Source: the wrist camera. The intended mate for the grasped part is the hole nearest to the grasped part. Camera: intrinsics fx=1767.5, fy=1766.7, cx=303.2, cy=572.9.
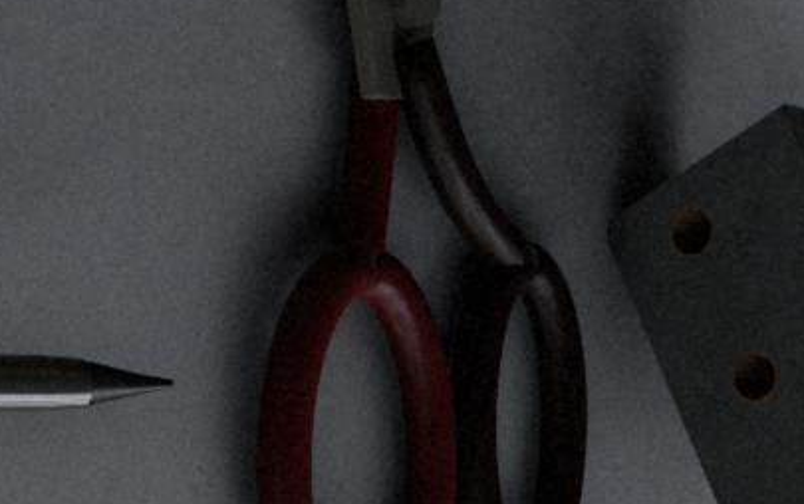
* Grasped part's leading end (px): (173, 384)
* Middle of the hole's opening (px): (754, 377)
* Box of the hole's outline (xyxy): [734, 354, 775, 399]
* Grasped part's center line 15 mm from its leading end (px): (74, 383)
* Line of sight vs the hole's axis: 28 deg
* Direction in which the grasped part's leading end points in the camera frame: [0.83, -0.06, 0.56]
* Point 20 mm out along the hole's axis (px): (704, 377)
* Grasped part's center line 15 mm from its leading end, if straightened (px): (89, 384)
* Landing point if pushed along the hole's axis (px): (739, 378)
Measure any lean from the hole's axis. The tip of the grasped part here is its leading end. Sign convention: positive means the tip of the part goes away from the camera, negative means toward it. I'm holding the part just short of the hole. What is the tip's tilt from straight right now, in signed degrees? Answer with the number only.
-13
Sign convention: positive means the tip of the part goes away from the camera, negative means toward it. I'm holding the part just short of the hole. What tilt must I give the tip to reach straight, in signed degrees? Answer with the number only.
13
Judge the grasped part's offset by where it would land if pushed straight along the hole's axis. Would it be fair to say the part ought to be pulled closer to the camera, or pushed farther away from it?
pulled
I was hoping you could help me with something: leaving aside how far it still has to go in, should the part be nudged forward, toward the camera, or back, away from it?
forward
